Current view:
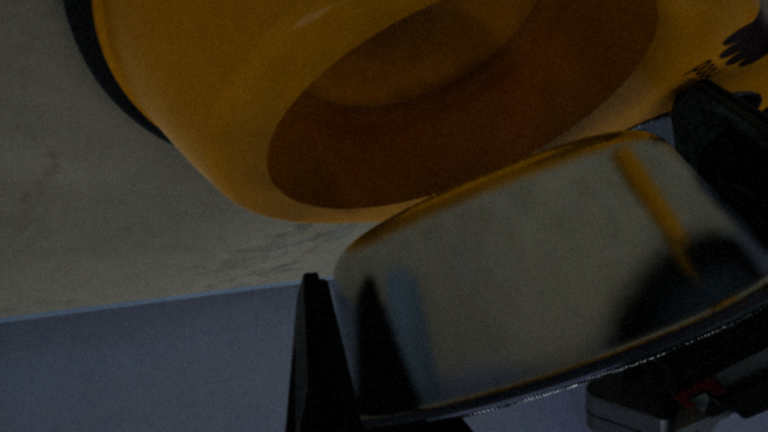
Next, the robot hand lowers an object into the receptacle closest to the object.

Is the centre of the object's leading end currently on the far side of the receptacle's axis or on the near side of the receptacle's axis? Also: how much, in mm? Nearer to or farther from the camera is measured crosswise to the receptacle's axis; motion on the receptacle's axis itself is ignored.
Near side, 1 mm
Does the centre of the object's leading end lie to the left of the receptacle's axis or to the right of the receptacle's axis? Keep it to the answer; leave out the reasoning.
Left
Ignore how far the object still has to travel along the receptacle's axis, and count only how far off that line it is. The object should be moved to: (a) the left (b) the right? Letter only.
b
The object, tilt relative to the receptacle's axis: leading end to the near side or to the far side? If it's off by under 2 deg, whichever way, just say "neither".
Near side
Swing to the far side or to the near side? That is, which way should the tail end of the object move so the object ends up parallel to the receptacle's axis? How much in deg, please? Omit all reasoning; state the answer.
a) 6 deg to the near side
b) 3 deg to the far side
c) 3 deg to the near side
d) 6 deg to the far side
a
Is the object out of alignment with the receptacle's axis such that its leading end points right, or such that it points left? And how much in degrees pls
Left, 1 deg
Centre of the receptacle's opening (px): (457, 127)
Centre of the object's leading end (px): (482, 201)
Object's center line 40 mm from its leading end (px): (534, 323)
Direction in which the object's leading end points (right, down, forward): [-0.35, -0.92, 0.18]
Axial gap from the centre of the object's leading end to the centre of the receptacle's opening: 27 mm
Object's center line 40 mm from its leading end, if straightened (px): (532, 325)
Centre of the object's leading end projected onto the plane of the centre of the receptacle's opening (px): (452, 128)
